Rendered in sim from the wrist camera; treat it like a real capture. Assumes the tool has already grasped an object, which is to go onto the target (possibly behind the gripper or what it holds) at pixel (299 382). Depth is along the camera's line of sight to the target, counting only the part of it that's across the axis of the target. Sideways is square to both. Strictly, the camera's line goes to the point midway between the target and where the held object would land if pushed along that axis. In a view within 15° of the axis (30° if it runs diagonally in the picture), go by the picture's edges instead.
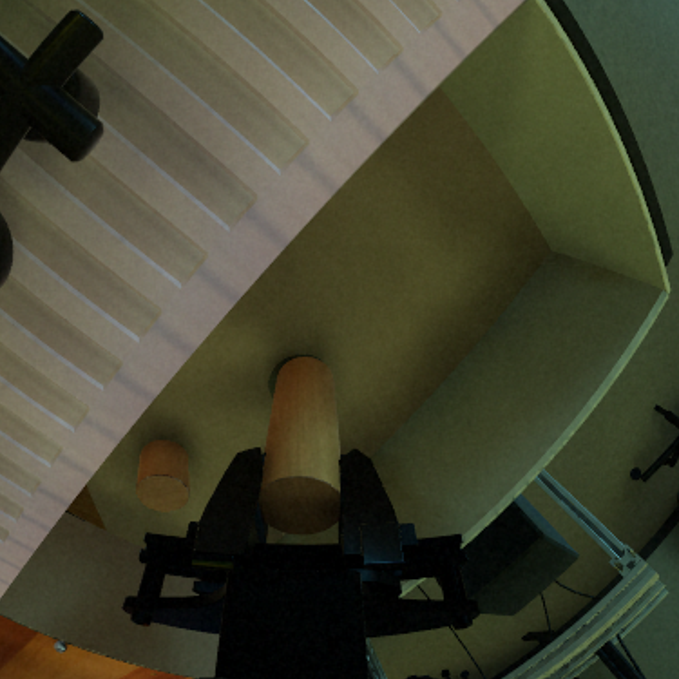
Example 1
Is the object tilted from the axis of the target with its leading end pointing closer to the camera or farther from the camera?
farther

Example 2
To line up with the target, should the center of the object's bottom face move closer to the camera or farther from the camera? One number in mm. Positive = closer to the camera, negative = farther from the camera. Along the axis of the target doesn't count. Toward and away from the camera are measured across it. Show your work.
Leading end at (305, 382), target at (299, 382)
Gap along the axis ≈ 10.8 mm
Pushed straight on, it lands at (300, 372)
Its miss has a component of 9.2 px closer to the camera
Scale that way ≈ 1.58 px/mm
Offset = 9.2 / 1.58 = 5.8 mm
Answer: -5.8

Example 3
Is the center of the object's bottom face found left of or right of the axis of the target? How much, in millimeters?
right, 2.9 mm

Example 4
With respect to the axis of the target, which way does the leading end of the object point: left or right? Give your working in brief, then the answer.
Leading end at (305, 382)
50 mm back along its center line: (303, 440)
If it were straight, that would be at (334, 440)
The difference has a component of 28.5 px left
At about 2.45 px/mm, that's 28.5 / 2.45 = 11.6 mm
Its back end leans asin(11.6 / 50) = 13° that way, so its leading end points right
Answer: right
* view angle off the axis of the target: 33°
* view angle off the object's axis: 29°
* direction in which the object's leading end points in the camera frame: [0.00, -0.29, 0.96]
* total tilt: 15°
